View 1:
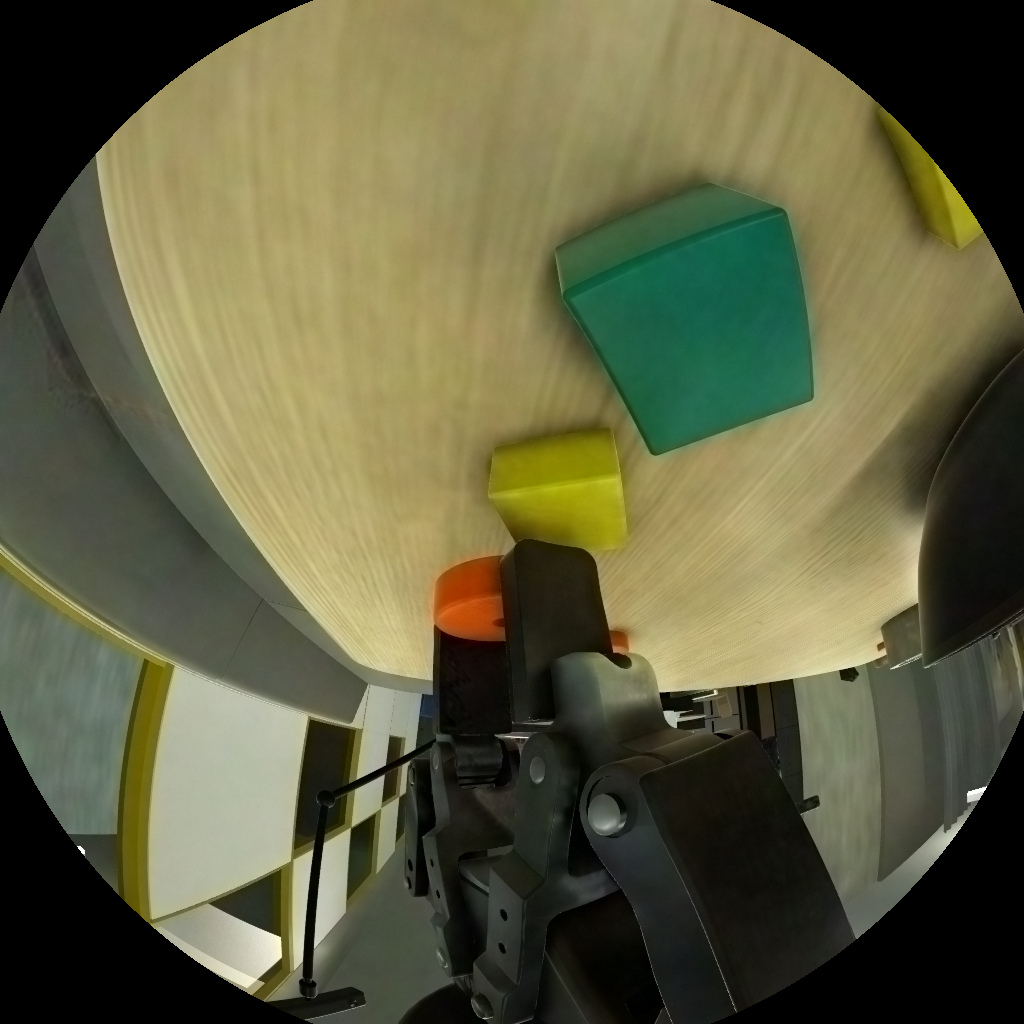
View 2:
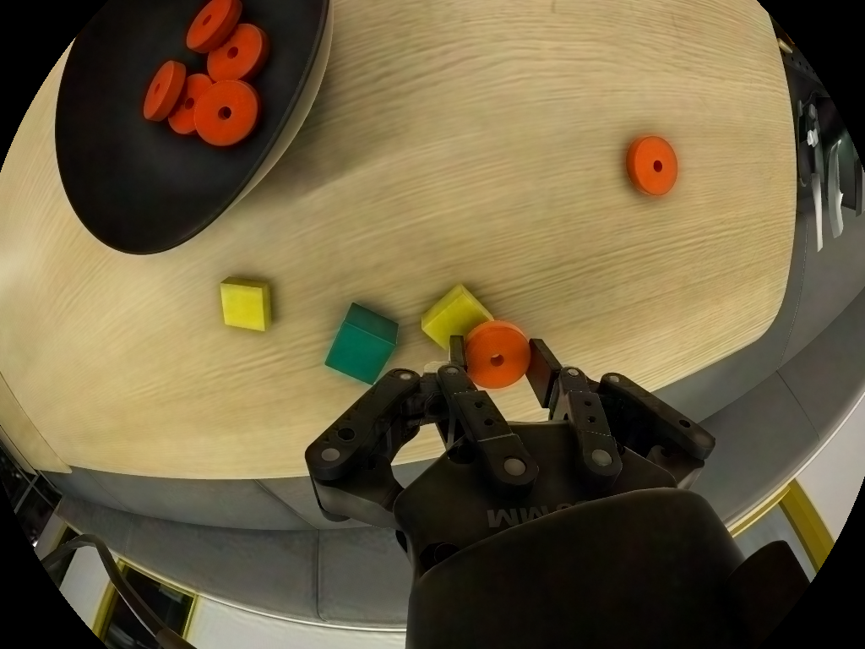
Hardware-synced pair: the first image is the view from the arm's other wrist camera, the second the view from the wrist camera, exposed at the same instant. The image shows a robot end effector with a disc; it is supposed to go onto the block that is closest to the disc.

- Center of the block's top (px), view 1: [565, 525]
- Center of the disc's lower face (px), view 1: [504, 586]
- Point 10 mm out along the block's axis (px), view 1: [566, 559]
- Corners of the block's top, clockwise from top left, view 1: [485, 496], [620, 475], [628, 548], [523, 560]
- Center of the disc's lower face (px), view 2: [494, 351]
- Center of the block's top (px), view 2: [460, 329]
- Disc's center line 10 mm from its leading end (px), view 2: [497, 359]
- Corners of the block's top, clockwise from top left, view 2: [420, 329], [463, 292], [498, 328], [457, 361]
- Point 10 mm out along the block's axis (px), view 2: [462, 338]
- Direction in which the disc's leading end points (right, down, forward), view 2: [0.01, -0.37, 0.93]
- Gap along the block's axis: 11.6 mm
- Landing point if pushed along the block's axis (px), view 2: [490, 340]
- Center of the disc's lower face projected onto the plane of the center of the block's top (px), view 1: [506, 548]
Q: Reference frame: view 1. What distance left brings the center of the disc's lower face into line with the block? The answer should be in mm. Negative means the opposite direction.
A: -15.3
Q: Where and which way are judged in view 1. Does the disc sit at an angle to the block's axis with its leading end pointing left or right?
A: Left
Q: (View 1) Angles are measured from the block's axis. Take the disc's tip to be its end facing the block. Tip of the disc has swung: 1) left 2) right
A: 1
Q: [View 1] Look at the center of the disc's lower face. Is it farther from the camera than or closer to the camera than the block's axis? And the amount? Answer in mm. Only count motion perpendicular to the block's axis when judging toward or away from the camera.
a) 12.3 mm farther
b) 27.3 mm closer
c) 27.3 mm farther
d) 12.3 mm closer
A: a
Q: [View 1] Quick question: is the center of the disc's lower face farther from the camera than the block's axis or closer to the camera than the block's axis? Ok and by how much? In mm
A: 12.3 mm farther
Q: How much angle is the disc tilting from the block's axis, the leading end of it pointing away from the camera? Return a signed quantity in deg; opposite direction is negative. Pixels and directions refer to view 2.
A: +7
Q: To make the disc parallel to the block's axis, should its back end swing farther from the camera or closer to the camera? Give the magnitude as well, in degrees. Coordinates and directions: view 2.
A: 7° farther
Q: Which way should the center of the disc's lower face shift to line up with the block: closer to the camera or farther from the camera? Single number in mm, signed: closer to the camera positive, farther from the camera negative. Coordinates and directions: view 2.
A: +12.8
